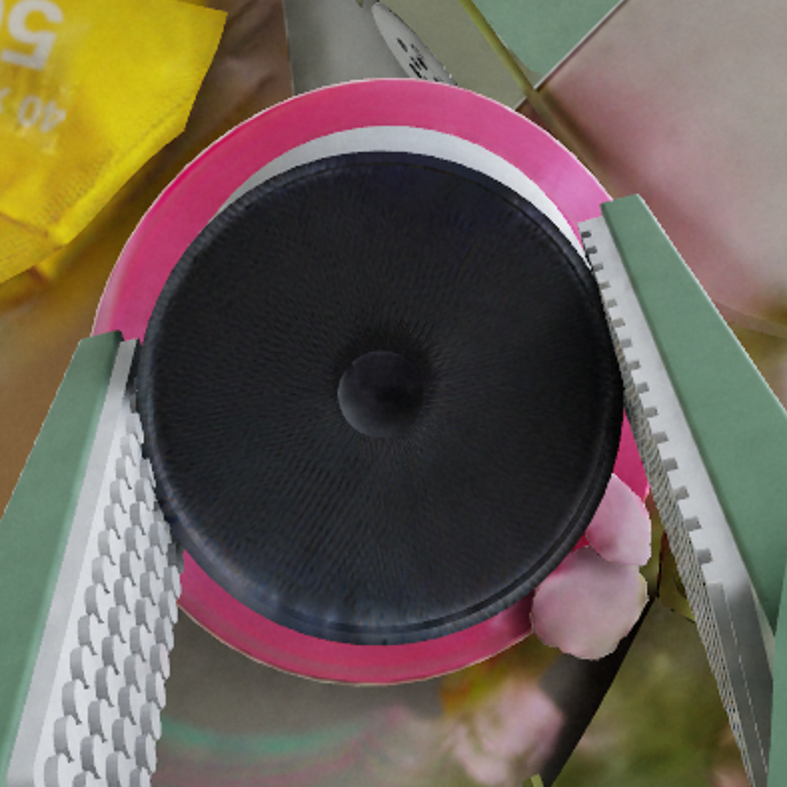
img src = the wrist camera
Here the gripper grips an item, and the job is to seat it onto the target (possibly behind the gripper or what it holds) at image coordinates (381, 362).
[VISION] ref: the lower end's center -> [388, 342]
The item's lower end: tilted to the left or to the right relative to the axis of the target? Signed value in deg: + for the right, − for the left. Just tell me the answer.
1
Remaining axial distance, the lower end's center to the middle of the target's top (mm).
Can't tell exactly from nearly end-on: about 28 to 52 mm. A look from the side would help.
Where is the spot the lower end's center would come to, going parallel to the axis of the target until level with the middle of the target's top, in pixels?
[388, 365]
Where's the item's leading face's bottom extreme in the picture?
[385, 562]
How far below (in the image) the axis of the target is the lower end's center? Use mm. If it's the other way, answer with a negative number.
0
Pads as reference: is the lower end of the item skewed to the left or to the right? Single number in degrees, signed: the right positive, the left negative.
0
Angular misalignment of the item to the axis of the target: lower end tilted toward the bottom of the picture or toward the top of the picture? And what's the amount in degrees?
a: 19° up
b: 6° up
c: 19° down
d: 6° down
a
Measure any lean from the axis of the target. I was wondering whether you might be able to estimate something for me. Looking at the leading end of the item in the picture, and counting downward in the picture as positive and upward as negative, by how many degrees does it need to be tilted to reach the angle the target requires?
+19°
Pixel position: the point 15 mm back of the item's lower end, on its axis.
[383, 376]
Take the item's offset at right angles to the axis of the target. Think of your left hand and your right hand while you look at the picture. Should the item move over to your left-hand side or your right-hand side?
It should move over to the left-hand side.
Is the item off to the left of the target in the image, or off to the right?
It's off to the right.
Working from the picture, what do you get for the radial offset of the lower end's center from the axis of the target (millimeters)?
1 mm
